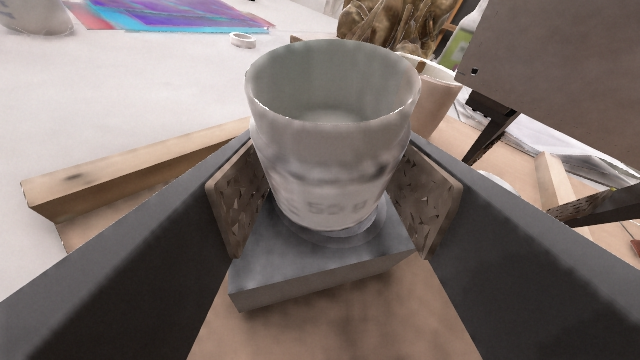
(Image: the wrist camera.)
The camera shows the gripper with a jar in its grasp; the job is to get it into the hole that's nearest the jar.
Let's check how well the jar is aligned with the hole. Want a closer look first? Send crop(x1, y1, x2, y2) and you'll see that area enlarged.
crop(170, 60, 460, 350)
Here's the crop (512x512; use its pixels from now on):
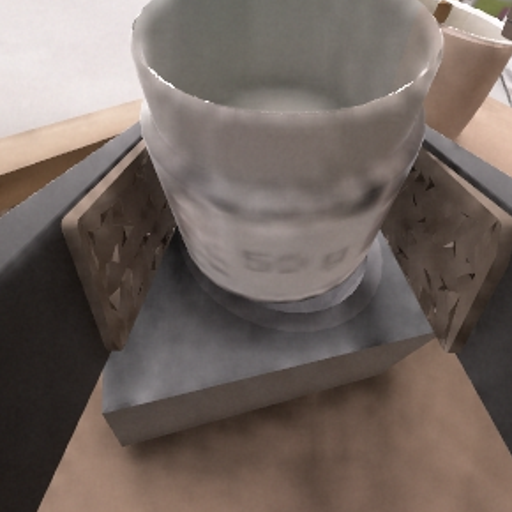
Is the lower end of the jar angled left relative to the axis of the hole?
No
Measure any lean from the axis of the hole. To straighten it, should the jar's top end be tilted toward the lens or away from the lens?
Away from the lens, 10.7 degrees.
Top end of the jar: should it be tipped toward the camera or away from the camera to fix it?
away
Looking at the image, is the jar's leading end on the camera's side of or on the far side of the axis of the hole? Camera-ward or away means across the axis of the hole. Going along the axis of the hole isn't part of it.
Camera's side
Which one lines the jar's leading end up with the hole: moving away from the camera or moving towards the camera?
Away
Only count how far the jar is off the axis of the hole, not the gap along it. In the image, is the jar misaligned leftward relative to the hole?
Yes
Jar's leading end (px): (276, 215)
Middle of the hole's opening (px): (284, 230)
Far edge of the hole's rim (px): (303, 179)
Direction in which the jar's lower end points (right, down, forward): [0.01, 0.58, 0.81]
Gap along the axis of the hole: 10.1 mm
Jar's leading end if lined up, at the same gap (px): (293, 208)
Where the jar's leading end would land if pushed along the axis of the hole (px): (268, 237)
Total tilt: 14.5 degrees
